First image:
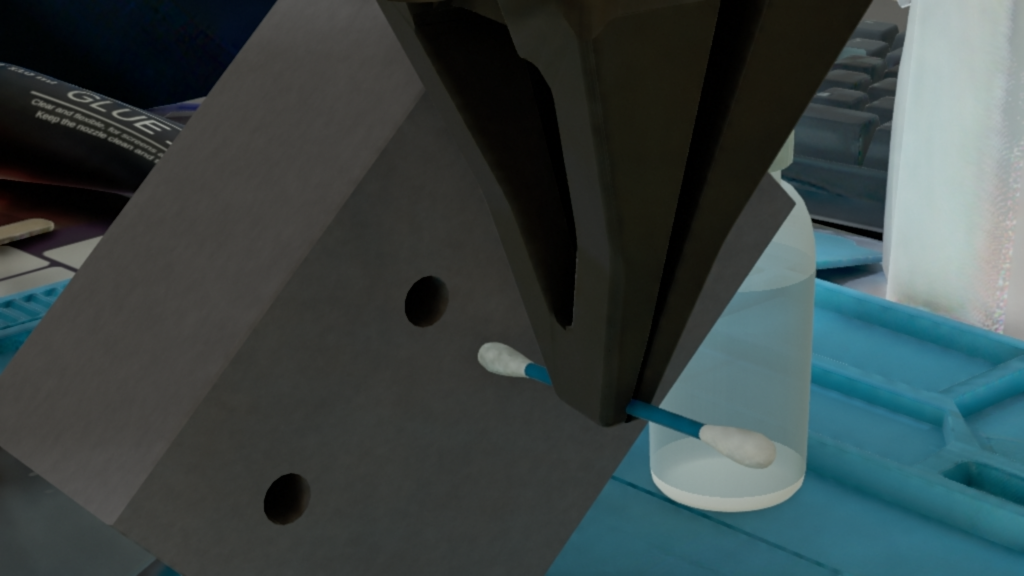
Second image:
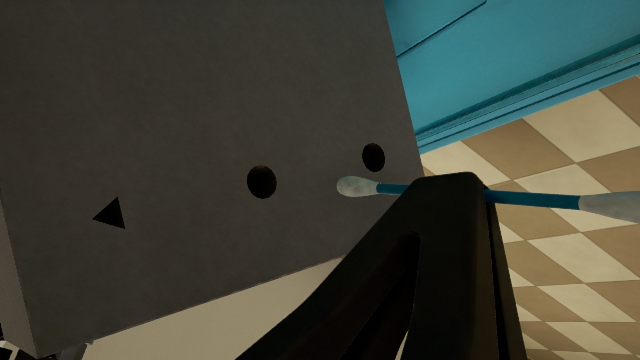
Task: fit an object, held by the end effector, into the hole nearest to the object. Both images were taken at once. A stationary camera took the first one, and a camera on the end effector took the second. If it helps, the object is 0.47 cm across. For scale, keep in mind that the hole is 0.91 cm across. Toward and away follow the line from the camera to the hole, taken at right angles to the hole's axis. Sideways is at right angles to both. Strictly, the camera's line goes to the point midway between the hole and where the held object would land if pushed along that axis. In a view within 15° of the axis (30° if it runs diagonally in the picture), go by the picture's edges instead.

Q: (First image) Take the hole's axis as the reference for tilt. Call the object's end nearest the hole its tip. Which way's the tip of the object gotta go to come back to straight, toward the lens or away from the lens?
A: Toward

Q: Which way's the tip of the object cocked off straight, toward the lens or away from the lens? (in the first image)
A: Away

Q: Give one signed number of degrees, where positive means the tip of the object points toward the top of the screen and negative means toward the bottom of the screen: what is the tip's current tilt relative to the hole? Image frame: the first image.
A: -3.0

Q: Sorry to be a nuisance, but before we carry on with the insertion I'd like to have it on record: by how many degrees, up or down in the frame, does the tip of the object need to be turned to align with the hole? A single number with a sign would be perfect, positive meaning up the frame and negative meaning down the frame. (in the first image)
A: +3.0°

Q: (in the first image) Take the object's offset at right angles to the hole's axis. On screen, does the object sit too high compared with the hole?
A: No

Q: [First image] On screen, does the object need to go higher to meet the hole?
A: Yes

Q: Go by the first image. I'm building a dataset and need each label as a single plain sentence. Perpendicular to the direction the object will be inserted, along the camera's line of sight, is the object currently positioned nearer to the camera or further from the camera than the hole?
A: It is positioned nearer to the camera.
